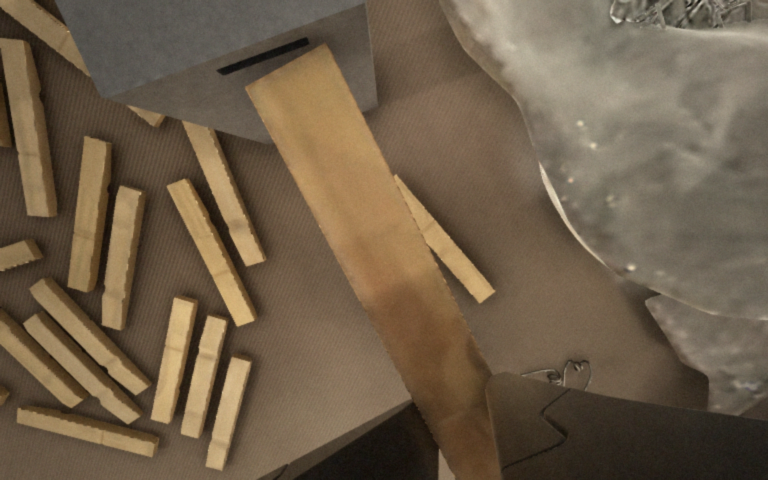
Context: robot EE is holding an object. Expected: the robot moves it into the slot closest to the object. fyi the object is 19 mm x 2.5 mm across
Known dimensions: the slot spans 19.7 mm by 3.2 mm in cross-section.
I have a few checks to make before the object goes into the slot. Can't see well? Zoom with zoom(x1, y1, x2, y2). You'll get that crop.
zoom(70, 0, 530, 460)
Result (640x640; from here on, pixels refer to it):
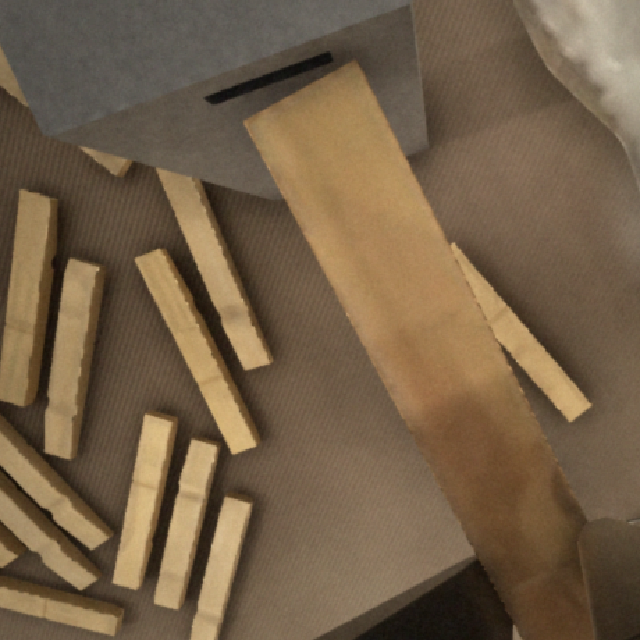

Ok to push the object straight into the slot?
Not yet. Swing the object's tail end 8° left and 6° away from the camera, pivoting on its leading end. Roll it 3° counterclockwise, as seen from its tail end. Move the object 3.8 mm left. Then push it straight in.

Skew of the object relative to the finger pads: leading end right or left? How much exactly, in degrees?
0°

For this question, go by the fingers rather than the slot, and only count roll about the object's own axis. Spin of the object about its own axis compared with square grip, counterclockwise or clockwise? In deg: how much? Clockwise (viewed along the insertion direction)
clockwise, 13°
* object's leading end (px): (302, 94)
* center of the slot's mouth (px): (269, 79)
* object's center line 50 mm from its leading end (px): (454, 387)
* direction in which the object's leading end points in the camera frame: [-0.46, -0.88, -0.11]
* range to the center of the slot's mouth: 7.5 cm
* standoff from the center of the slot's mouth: 3.1 mm
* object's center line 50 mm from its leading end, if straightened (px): (408, 398)
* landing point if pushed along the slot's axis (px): (294, 71)
